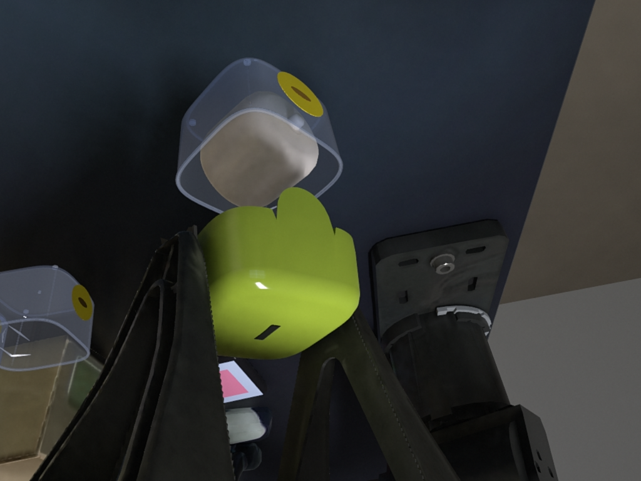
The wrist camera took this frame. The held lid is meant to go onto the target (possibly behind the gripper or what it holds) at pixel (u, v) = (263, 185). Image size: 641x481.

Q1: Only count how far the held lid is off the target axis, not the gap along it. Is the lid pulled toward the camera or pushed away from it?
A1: pulled
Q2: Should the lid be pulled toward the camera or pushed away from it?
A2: pushed
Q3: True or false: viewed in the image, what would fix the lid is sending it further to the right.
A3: True
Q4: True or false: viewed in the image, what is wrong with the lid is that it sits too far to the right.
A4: False
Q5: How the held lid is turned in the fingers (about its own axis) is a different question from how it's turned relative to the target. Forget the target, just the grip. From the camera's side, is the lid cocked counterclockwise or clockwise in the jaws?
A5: counterclockwise
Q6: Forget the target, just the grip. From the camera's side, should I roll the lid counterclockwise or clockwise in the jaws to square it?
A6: clockwise
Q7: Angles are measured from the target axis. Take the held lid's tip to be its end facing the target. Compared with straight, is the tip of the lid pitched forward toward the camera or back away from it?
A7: The tip is pitched forward toward the camera.
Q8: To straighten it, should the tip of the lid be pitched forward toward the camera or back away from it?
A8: The tip should be pitched back away from the camera.
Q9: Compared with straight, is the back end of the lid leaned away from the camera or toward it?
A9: Away from the camera
